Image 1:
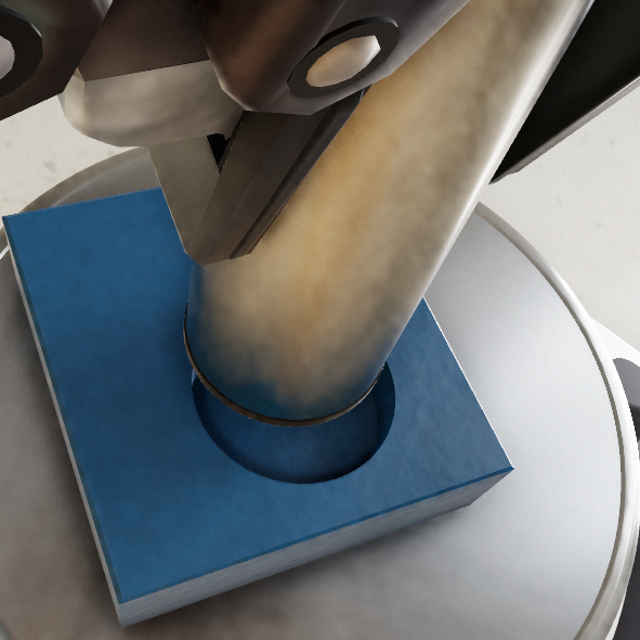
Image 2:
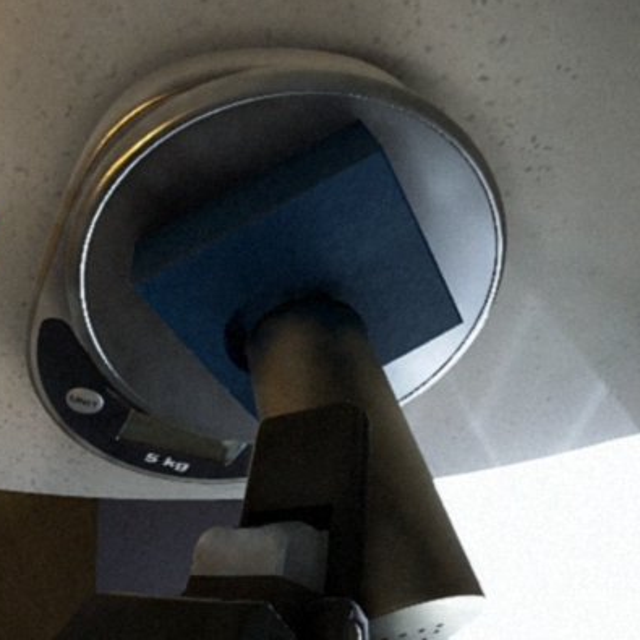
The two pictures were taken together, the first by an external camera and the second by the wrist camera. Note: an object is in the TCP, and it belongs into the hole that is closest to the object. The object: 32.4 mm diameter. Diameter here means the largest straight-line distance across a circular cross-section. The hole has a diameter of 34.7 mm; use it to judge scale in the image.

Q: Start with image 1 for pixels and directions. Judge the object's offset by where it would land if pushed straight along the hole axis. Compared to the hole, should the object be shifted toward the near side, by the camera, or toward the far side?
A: Toward the near side, 3.3 mm.
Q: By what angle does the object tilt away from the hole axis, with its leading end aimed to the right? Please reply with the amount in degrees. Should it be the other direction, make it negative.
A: 1
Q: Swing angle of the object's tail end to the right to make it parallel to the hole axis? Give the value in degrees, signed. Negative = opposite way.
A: 1
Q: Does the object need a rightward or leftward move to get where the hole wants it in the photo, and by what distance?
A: Rightward, 4.5 mm
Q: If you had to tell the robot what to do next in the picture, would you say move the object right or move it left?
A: I'd say move it right.
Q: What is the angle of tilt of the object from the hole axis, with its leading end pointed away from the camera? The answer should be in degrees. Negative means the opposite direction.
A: 0
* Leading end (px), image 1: (285, 334)
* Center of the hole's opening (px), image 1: (295, 386)
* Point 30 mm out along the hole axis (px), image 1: (337, 282)
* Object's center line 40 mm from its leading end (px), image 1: (344, 149)
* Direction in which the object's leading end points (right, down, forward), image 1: [-0.14, 0.42, 0.89]
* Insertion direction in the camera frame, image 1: [-0.15, 0.42, 0.89]
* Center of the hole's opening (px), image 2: (285, 335)
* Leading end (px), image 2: (306, 344)
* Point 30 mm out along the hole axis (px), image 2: (306, 415)
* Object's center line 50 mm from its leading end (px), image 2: (356, 500)
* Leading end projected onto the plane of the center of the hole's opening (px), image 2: (300, 324)
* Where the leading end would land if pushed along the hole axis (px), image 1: (276, 360)
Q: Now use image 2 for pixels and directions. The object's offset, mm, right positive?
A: 4.8 mm
